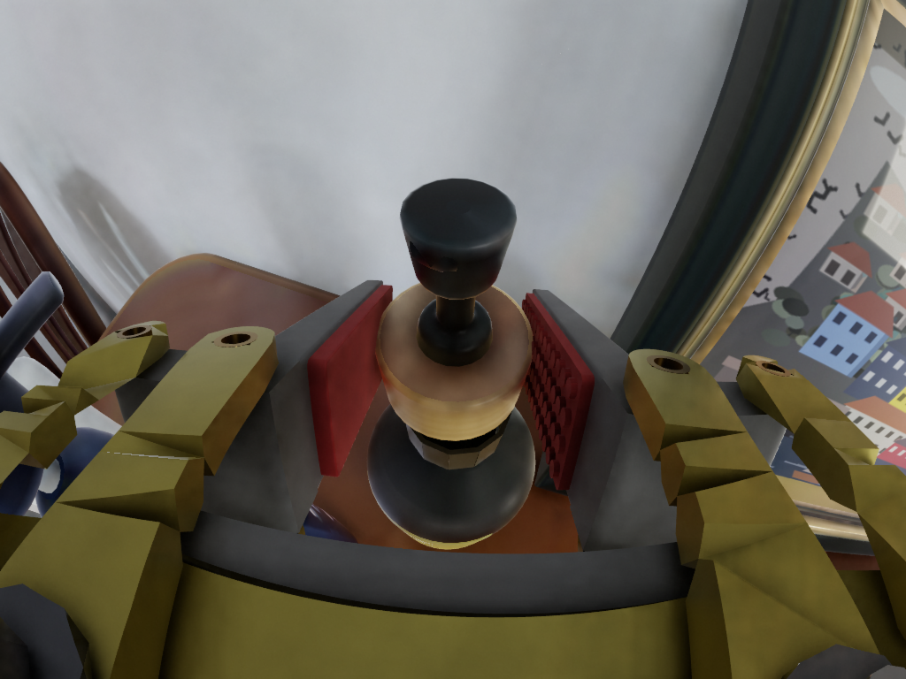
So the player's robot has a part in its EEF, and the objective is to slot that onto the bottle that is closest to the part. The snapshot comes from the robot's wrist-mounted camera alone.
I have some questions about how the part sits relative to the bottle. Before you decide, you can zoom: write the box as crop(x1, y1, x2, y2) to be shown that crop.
crop(190, 150, 610, 570)
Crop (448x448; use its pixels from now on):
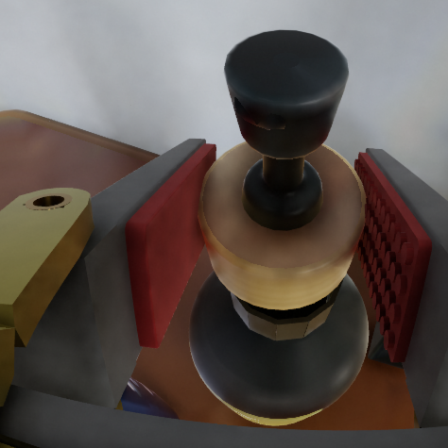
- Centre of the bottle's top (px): (285, 268)
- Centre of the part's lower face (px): (280, 243)
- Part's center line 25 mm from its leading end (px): (282, 187)
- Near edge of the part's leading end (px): (274, 311)
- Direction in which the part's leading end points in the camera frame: [-0.02, 0.55, 0.83]
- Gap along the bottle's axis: 6.4 mm
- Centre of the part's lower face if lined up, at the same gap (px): (286, 258)
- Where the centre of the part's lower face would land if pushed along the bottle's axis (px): (279, 253)
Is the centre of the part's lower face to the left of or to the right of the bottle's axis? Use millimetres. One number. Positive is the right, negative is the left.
-1.8
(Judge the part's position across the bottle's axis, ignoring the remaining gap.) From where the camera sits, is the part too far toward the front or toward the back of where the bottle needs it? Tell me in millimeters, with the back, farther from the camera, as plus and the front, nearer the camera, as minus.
+4.1 mm
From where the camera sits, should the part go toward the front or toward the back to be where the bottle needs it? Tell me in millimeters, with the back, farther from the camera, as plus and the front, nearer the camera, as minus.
-4.1 mm
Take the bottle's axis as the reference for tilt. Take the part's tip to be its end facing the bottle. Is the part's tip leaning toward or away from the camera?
It's leaning toward the camera.
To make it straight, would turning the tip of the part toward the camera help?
No
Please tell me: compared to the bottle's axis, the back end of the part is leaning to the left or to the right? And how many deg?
1° left
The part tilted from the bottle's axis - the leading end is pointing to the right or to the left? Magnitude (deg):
1° right
